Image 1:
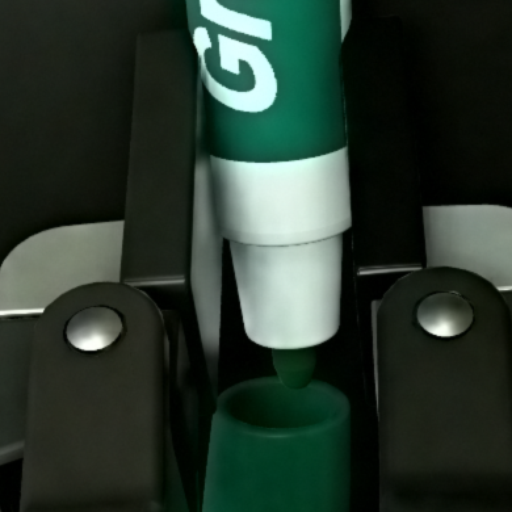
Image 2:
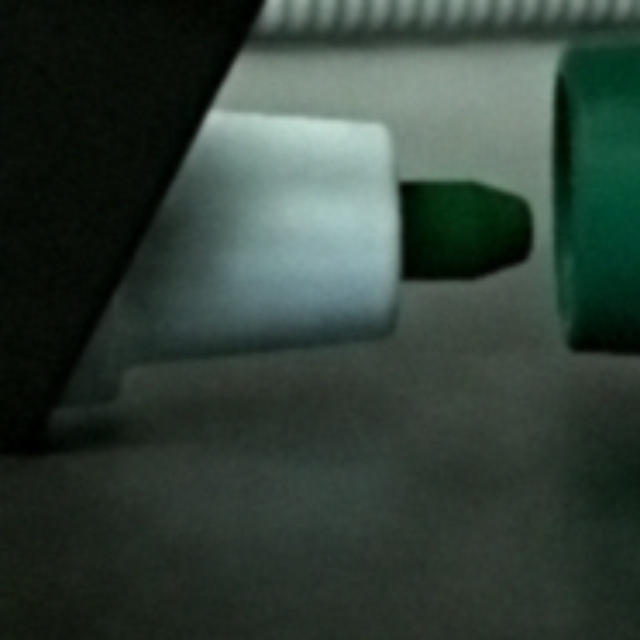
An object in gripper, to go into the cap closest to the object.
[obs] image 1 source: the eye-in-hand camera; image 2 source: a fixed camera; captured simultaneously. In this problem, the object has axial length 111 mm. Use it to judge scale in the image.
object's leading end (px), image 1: (296, 384)
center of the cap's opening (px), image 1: (281, 403)
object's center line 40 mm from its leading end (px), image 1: (272, 55)
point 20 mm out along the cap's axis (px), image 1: (281, 245)
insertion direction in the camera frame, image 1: [0.01, 0.93, 0.36]
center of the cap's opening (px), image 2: (564, 198)
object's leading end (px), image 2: (530, 229)
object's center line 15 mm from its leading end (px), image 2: (234, 233)
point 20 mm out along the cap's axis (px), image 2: (165, 207)
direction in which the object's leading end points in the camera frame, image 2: [0.98, -0.02, 0.19]
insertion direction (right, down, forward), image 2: [0.99, -0.03, 0.12]
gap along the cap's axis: 1.7 mm
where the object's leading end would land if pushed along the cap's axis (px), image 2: (563, 228)
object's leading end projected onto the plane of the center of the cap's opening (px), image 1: (296, 397)

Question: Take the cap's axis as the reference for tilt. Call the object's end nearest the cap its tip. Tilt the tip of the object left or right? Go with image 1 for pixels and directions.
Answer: Left

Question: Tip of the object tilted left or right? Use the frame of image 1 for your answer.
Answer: Right

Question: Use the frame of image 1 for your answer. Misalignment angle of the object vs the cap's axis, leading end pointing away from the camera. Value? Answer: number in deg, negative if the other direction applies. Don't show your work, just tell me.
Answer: 1

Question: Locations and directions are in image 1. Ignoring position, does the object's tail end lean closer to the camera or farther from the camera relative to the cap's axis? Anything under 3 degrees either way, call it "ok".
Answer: ok

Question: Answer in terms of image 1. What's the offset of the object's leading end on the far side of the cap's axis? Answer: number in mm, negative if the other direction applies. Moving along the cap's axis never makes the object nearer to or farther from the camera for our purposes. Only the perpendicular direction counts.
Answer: 1.7
